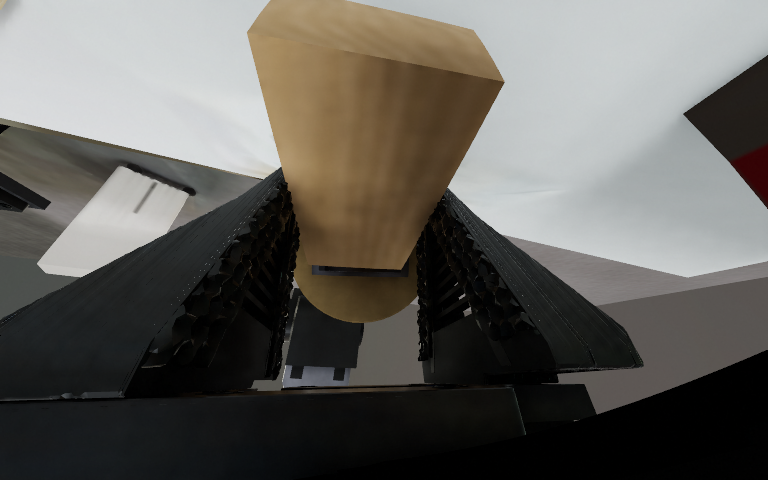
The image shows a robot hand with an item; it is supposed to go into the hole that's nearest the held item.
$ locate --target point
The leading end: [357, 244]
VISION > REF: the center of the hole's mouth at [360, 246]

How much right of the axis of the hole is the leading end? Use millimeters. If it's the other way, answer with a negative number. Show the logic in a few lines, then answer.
Leading end at [357, 244], hole at [360, 246]
Gap along the axis ≈ 12.3 mm
Pushed straight in, it lands at [360, 246]
Its miss has a component of 0.3 px right
Scale that way ≈ 1.55 px/mm
Offset = 0.3 / 1.55 = 0.2 mm
Final answer: 0.2
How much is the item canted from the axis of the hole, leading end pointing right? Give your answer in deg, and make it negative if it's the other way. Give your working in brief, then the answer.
Leading end at [357, 244]
50 mm back along its center line: [365, 182]
If it were straight, that would be at [333, 228]
The difference has a component of 28.3 px right
At about 2.55 px/mm, that's 28.3 / 2.55 = 11.1 mm
Its back end leans asin(11.1 / 50) = 13° that way, so its leading end points left
Final answer: -13
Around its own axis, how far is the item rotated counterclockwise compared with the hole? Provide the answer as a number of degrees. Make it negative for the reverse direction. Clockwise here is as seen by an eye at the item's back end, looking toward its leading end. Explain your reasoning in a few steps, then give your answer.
Across its leading end, its midline runs from [312, 241] to [399, 247]
Matched to the hole, that would run from [312, 240] to [399, 248]
So it's rolled about 1° counterclockwise
Final answer: 1
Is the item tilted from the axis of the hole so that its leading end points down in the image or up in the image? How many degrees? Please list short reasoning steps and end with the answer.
Leading end at [357, 244]
50 mm back along its center line: [365, 182]
If it were straight, that would be at [333, 228]
The difference has a component of 49.9 px up in the image
At about 2.5 px/mm, that's 49.9 / 2.5 = 20.0 mm
Its back end leans asin(20.0 / 50) = 24° that way, so its leading end points down in the image
Final answer: Down, 24 degrees
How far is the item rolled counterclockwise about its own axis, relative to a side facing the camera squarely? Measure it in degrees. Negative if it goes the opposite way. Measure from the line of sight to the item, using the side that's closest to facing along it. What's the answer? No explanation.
4
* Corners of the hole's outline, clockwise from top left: [321, 221], [402, 222], [401, 273], [318, 270]
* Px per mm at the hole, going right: 1.5
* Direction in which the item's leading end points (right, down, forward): [-0.16, 0.52, 0.84]
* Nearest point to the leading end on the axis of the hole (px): [356, 244]
